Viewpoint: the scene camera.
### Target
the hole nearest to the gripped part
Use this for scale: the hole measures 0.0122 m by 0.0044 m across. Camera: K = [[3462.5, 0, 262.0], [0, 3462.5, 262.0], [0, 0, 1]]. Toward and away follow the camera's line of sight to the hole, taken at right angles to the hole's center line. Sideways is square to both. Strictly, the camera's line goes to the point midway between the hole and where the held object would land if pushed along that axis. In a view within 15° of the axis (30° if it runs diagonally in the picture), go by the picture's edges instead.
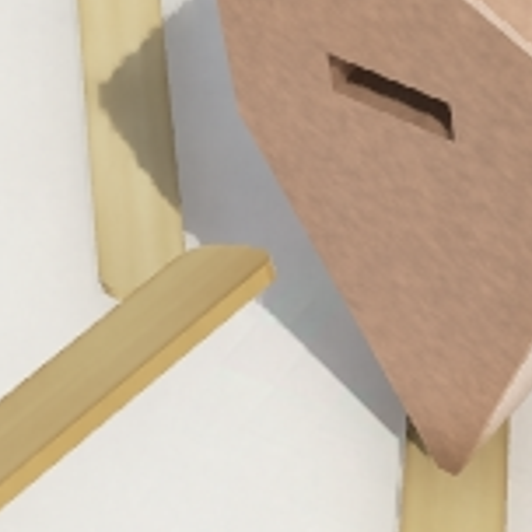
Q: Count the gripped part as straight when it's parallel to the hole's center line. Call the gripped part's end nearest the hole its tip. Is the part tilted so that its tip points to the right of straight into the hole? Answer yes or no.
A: yes
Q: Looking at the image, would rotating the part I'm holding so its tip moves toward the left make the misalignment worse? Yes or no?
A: No
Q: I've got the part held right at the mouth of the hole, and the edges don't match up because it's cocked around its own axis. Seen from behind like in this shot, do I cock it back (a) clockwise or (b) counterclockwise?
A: a
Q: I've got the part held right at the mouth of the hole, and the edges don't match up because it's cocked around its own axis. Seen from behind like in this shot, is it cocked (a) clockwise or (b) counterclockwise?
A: b
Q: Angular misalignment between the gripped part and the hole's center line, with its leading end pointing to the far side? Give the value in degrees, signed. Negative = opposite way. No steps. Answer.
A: +8
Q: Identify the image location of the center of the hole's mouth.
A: (390, 97)
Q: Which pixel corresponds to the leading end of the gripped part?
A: (242, 254)
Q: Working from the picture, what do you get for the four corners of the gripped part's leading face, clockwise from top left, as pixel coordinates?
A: (198, 241), (280, 249), (286, 268), (204, 259)
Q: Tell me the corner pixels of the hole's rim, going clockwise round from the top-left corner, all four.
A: (327, 52), (449, 103), (454, 142), (333, 91)
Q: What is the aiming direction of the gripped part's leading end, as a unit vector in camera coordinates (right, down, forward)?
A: [0.61, -0.51, 0.61]
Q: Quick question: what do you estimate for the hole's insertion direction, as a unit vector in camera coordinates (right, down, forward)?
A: [0.59, -0.64, 0.49]
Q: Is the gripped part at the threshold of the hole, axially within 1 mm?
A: No
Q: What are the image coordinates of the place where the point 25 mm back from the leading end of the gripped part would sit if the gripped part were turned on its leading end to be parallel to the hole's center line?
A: (43, 469)
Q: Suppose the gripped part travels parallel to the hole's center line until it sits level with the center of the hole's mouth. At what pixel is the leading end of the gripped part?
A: (388, 96)
